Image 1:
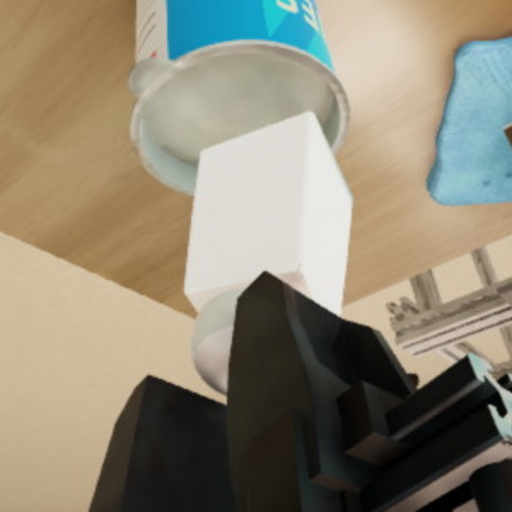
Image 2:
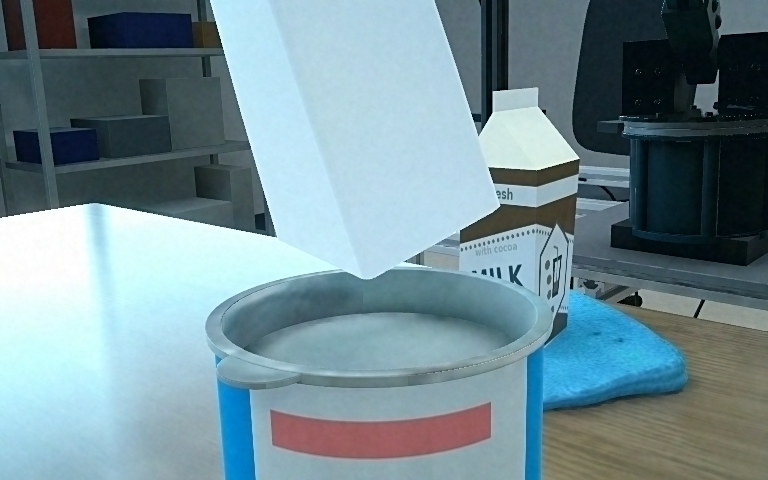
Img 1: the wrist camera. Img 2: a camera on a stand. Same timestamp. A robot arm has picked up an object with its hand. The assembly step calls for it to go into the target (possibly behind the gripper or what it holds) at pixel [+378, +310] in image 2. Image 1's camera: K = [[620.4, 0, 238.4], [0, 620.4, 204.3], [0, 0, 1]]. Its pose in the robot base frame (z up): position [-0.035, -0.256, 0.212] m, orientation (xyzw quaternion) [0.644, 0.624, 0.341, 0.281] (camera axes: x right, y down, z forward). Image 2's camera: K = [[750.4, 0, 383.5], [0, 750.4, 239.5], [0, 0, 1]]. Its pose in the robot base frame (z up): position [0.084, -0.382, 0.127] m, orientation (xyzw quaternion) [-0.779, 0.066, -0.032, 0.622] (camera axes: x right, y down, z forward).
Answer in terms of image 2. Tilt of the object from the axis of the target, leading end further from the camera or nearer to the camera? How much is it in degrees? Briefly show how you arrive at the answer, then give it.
If it were straight, the object would be seen about 78° from end-on
It's seen about 66° from end-on
Its back end leans 78 - 66 = 12° nearer to the camera, so its leading end points further from the camera
=> 12° further

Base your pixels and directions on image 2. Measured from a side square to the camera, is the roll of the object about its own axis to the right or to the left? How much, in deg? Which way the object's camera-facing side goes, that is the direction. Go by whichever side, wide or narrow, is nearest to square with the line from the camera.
27° right

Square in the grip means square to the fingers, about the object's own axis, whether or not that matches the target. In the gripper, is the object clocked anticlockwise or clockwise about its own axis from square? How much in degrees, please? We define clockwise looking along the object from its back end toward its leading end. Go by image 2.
31° clockwise

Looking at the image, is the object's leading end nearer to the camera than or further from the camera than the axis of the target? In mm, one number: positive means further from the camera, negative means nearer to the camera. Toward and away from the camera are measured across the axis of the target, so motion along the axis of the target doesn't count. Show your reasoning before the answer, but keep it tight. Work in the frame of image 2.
Image 2: leading end at (382, 225), target at (378, 310)
Image 1: leading end at (274, 174), target at (241, 132)
Let g be the gap along the axis, d the offset away from image 2's camera, and s the offset to the right in image 2
s ≈ 1.4 mm
In image 2 it looks 17.2 mm out along the axis: 0.95 g + 0.31 d = 17.2
In image 1 it looks 8.3 mm across the axis (right is positive): 0.97 d - 0.23 s = 8.3
Solving: g = 15.2 mm, d = 8.9 mm
=> 8.9

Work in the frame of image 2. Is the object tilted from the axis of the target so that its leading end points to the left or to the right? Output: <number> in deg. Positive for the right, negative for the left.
14

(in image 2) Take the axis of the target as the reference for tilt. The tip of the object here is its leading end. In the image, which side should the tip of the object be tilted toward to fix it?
Left
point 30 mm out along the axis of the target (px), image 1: (251, 211)
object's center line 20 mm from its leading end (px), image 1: (271, 216)
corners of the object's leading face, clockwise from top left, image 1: (193, 148), (316, 107), (353, 199), (238, 231)
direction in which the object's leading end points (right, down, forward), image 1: [0.10, -0.60, 0.80]
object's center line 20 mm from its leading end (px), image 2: (355, 134)
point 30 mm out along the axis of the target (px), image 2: (373, 157)
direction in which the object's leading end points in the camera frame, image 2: [0.27, 0.87, 0.43]
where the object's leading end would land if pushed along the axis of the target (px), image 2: (385, 296)
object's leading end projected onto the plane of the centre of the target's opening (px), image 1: (268, 137)

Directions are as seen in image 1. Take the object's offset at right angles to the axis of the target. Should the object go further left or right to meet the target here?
left
